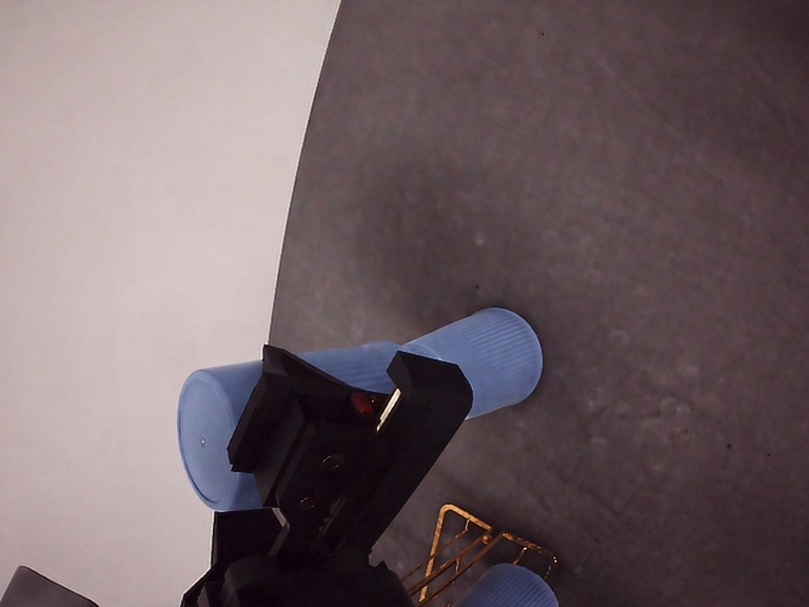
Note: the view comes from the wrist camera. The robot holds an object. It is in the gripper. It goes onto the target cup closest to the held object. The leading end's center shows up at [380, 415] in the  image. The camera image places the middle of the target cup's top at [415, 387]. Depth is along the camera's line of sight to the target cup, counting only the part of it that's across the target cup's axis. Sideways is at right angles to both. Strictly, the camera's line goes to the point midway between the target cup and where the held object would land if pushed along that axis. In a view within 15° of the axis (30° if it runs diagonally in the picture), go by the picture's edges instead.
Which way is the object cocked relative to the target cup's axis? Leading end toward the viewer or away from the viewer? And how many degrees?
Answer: 6.9° away

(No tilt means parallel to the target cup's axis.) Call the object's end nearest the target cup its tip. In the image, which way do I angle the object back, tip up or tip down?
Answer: Tip up

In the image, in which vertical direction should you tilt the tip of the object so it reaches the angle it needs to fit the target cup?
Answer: Up

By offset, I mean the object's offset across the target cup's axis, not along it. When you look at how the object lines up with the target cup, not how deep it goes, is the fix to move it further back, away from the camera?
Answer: Yes

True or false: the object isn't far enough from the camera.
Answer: True
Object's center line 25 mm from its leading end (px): [349, 421]
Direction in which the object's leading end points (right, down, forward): [0.60, 0.09, 0.79]
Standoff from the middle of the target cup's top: 0.0384 m
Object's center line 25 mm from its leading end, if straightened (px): [347, 428]
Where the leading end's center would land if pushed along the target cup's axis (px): [423, 399]
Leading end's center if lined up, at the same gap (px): [373, 402]
